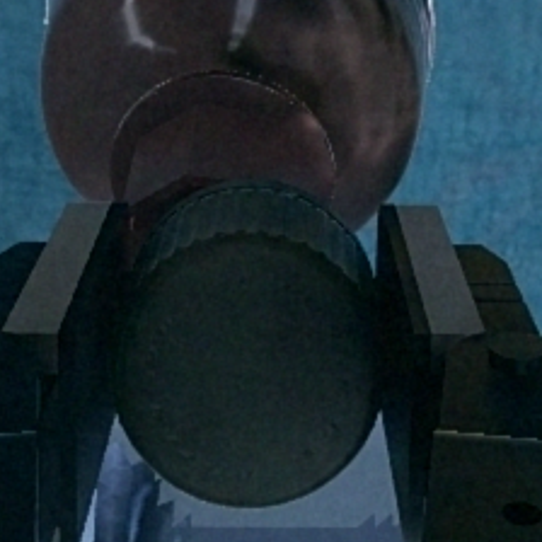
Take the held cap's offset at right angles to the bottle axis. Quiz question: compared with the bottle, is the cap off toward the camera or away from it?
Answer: Away from it
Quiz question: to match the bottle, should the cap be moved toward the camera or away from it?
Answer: Toward it
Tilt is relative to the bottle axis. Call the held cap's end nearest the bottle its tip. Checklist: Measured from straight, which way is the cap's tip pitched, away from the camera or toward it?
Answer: The tip is pitched 18° away from the camera.
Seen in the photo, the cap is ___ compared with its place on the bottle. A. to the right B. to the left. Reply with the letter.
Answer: A
